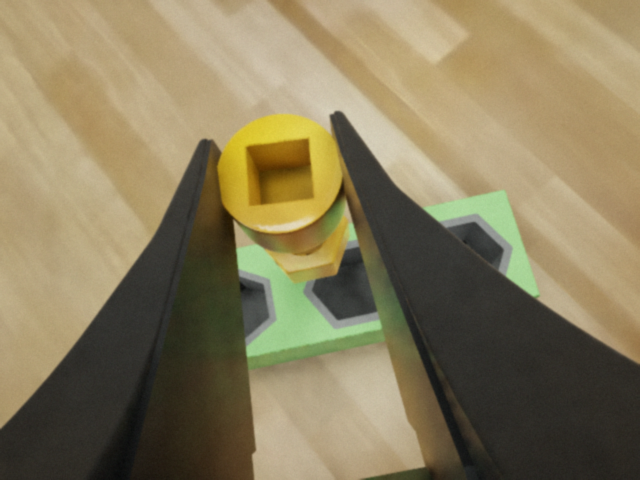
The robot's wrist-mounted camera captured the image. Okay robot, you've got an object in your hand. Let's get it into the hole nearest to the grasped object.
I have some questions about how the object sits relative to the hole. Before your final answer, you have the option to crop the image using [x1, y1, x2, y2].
[180, 110, 490, 420]
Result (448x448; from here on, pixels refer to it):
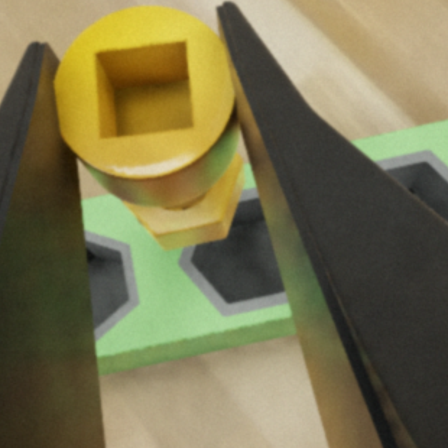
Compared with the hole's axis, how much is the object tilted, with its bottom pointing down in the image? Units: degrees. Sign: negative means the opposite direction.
-2
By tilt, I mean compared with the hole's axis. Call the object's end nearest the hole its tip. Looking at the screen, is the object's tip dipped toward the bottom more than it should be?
No
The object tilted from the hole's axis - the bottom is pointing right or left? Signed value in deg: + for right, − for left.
-1
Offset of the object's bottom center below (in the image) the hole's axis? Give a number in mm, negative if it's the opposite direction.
-6.6
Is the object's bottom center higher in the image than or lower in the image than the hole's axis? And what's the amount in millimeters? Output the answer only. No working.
6.6 mm higher
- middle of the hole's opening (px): (246, 249)
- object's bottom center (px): (185, 194)
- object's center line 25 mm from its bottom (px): (173, 164)
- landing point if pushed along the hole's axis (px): (198, 226)
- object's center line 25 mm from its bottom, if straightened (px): (171, 159)
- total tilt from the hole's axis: 2°
